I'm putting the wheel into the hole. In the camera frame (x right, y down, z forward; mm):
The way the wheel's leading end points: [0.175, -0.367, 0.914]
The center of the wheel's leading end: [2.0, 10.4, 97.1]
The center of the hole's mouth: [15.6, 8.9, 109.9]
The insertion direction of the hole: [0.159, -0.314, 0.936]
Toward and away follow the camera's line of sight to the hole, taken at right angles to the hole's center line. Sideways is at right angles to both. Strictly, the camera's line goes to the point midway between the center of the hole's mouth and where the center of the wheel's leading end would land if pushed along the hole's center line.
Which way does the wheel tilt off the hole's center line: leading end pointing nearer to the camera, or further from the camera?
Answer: nearer
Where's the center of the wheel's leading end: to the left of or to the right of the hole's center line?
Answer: left
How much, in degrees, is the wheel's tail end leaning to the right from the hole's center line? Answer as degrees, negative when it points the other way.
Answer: 0
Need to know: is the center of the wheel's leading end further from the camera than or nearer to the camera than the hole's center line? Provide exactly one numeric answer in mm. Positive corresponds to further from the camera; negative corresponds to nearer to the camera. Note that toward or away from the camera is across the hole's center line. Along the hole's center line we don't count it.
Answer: -0.9
